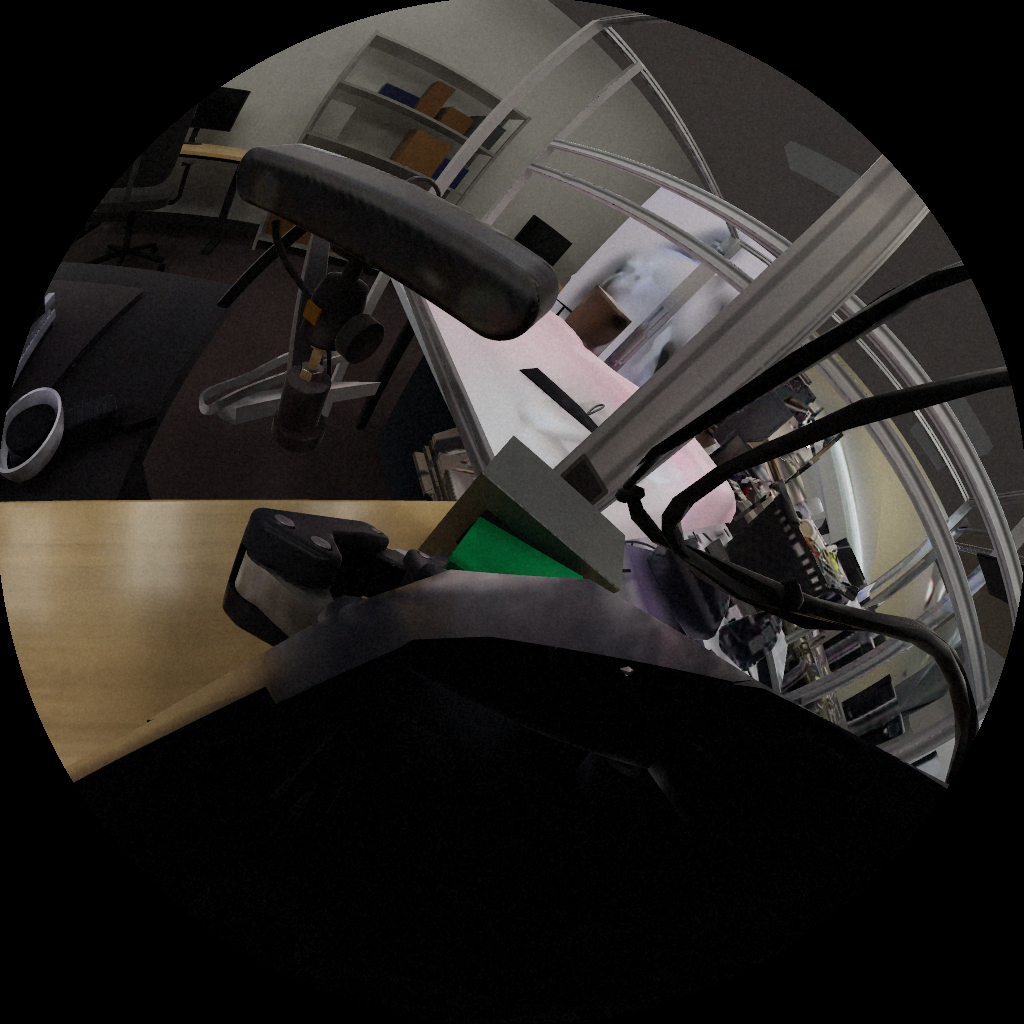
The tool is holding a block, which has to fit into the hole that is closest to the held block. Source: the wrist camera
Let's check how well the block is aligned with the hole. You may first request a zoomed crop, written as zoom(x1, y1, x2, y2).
zoom(410, 450, 620, 660)
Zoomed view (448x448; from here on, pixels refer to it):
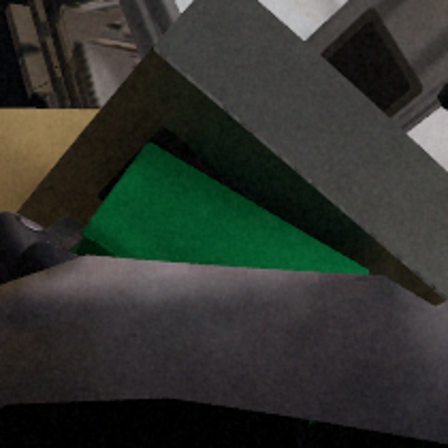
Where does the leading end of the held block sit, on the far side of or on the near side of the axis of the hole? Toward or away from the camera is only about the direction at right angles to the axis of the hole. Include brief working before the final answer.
Leading end at [233, 246], hole at [225, 242]
Gap along the axis ≈ 2.5 mm
Pushed straight in, it lands at [235, 240]
Its miss has a component of 6.1 px to the near side
Scale that way ≈ 2.81 px/mm
Offset = 6.1 / 2.81 = 2.2 mm
Answer: near side
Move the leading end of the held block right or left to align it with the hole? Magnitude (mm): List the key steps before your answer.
Leading end at [233, 246], hole at [225, 242]
Gap along the axis ≈ 2.5 mm
Pushed straight in, it lands at [235, 240]
Its miss has a component of 8.9 px right
Scale that way ≈ 3.91 px/mm
Offset = 8.9 / 3.91 = 2.3 mm
Answer: left, 2.3 mm
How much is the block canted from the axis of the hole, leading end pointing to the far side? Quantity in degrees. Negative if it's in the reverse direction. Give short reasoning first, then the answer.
Leading end at [233, 246]
10 mm back along its center line: [221, 271]
If it were straight, that would be at [221, 272]
The difference has a component of 1.3 px to the near side
At about 2.84 px/mm, that's 1.3 / 2.84 = 0.5 mm
Its back end leans asin(0.5 / 10) = 3° that way, so its leading end points to the far side
Answer: +3
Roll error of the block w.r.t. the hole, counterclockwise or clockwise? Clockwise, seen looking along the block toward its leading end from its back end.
counterclockwise
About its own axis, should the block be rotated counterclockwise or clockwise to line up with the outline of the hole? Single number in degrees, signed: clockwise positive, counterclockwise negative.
+12
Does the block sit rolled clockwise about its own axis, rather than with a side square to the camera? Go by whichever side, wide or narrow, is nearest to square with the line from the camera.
yes
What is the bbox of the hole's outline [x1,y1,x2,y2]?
[96, 124, 359, 339]
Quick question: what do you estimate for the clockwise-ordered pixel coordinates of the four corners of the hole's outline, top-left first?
[162, 124], [359, 288], [277, 339], [96, 195]
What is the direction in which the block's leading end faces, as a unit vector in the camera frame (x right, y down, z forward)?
[0.29, -0.49, 0.82]
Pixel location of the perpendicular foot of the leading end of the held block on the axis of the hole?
[222, 248]
